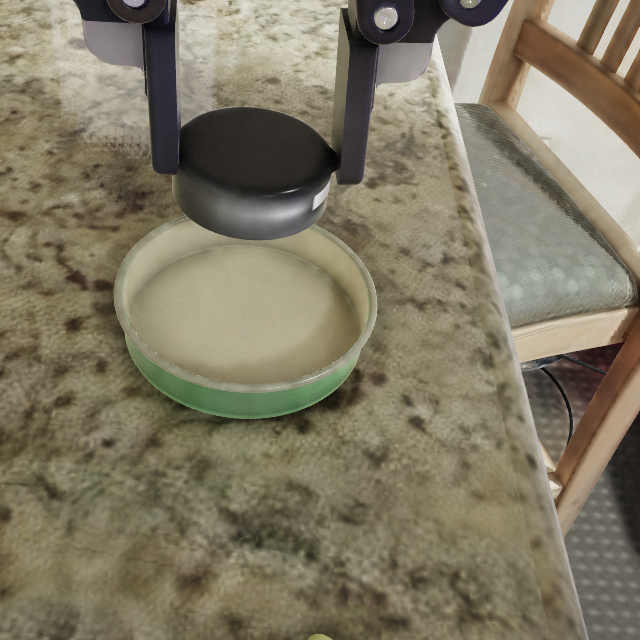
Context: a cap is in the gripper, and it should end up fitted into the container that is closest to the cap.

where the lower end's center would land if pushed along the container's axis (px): (244, 273)
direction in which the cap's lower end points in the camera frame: [-0.13, 0.70, 0.70]
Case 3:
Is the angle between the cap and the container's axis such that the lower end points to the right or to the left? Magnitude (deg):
left, 1°
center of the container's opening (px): (248, 286)
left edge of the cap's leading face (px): (172, 184)
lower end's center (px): (250, 192)
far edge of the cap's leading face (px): (253, 149)
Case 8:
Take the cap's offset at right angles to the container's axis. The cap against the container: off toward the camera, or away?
away
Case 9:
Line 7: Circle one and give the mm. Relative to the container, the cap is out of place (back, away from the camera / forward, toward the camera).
Back, away from the camera, 5.3 mm
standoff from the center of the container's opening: 29.0 mm
